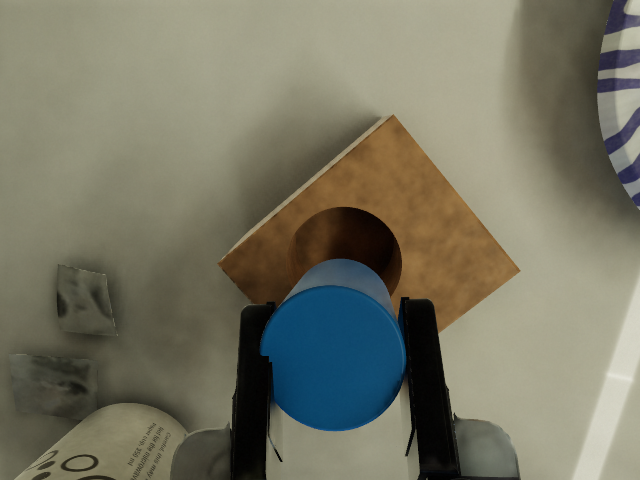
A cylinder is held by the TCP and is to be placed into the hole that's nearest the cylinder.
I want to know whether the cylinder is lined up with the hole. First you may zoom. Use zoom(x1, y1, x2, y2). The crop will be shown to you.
zoom(170, 130, 510, 470)
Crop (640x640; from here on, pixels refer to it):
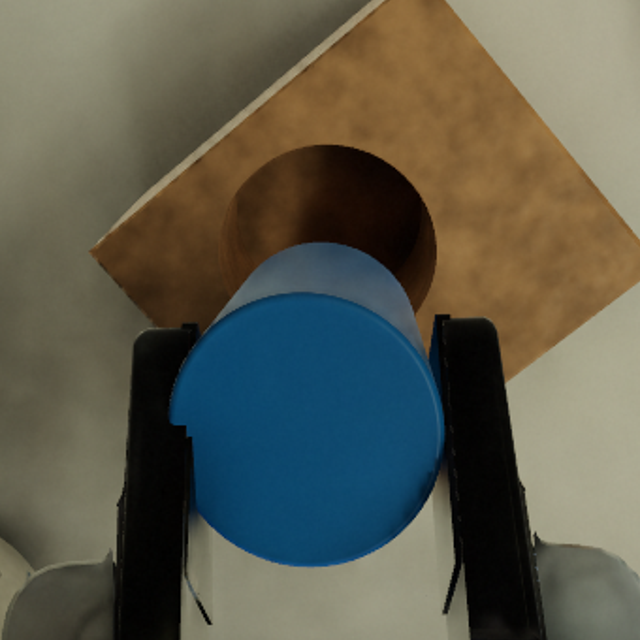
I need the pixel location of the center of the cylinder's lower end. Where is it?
(322, 335)
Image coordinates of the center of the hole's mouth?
(327, 252)
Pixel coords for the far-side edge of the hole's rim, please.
(322, 356)
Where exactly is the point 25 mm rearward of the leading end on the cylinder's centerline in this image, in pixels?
(319, 364)
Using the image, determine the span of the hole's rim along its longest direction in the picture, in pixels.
218
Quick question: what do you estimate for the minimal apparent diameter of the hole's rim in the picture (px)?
211
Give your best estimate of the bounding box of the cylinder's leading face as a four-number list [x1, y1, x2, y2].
[229, 242, 416, 427]
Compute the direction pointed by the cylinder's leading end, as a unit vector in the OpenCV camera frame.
[0.05, -0.05, 1.00]
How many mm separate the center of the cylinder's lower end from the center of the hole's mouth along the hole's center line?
Unclear from nearly end-on: probably 0 to 19 mm. A look from the side would help.
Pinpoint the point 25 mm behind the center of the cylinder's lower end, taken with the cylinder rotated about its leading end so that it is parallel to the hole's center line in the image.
(320, 389)
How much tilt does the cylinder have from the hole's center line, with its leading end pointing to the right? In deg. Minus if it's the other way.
1
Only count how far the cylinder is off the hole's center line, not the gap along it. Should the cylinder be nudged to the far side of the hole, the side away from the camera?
No
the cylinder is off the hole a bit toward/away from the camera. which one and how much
away, 11.6 mm
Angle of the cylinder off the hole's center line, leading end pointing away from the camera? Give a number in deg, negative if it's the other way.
8
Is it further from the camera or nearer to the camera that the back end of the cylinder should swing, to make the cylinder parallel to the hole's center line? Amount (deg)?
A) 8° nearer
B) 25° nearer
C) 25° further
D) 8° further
D
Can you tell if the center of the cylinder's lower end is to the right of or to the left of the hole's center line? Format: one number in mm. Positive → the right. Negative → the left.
-0.1
